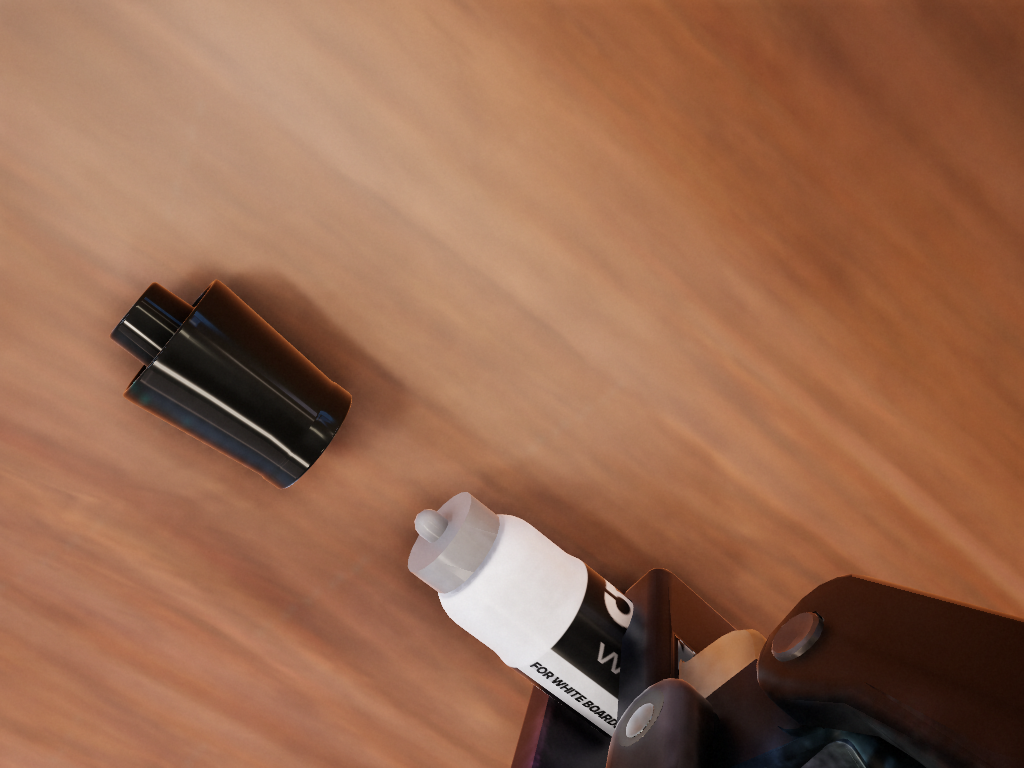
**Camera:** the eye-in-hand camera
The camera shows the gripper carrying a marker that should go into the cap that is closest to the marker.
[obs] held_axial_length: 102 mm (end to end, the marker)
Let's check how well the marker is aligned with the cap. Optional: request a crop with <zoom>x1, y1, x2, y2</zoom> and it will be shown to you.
<zoom>110, 110, 680, 680</zoom>
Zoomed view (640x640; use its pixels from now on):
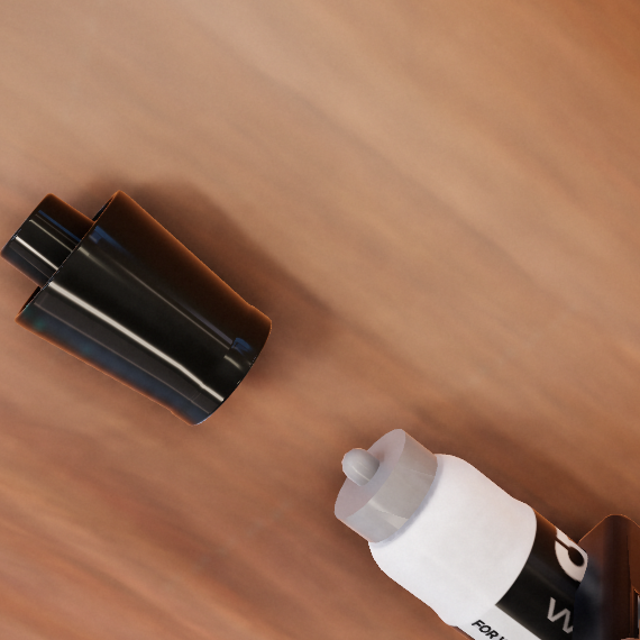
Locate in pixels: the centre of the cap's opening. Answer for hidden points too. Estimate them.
(230, 372)
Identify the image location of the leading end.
(345, 454)
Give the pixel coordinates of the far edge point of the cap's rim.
(220, 365)
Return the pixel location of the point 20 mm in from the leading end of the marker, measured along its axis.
(469, 549)
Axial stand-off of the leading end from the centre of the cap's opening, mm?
15 mm
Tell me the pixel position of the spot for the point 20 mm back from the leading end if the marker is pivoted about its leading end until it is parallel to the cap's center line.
(468, 543)
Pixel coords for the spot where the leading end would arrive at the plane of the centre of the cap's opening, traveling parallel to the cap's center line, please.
(241, 379)
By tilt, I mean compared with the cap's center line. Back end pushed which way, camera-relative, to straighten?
Away from the camera.
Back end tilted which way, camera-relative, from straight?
Toward the camera.
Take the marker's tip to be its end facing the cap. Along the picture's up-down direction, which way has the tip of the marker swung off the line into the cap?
Upward
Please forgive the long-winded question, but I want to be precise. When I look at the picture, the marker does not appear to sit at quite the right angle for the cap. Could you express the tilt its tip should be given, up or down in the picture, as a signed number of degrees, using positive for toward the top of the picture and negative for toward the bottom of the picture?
-1.5°
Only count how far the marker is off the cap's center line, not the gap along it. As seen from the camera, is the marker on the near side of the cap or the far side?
near
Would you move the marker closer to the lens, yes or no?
No
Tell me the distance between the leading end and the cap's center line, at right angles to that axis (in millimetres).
7
